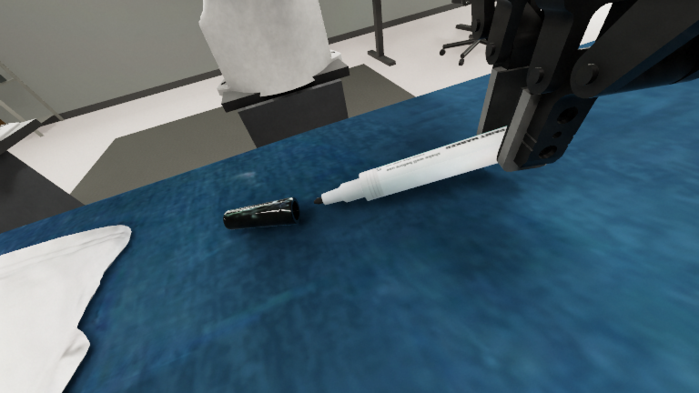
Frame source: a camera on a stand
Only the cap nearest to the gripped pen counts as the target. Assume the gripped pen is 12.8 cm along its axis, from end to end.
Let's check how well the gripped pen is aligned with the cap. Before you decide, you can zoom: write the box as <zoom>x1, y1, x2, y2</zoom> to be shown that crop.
<zoom>270, 170, 370, 270</zoom>
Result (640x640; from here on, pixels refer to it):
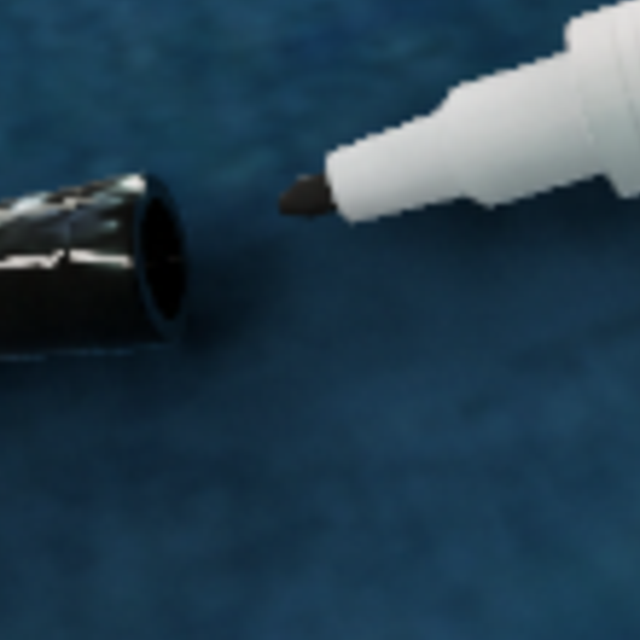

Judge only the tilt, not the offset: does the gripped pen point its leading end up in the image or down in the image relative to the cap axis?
down

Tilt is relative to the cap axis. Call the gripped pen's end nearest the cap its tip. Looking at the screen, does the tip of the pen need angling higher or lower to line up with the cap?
Higher

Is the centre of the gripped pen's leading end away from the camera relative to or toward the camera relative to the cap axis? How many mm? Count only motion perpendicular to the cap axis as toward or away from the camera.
0.3 mm away

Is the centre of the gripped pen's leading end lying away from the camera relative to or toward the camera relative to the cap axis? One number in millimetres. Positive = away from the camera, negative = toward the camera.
0.3

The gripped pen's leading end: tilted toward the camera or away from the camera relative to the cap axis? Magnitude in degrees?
8° away

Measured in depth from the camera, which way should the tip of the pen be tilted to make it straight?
Toward the camera

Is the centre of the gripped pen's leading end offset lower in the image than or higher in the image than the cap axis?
higher

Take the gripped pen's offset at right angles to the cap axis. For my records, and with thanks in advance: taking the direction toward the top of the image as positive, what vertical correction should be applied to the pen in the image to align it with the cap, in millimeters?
-3.3 mm
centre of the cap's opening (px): [163, 258]
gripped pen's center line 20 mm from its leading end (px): [477, 145]
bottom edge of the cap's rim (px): [172, 320]
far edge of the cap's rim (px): [182, 255]
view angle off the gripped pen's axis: 68°

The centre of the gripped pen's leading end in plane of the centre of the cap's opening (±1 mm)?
no
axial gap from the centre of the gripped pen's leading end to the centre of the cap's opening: 11.7 mm
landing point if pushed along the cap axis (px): [159, 224]
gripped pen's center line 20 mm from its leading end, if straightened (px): [489, 175]
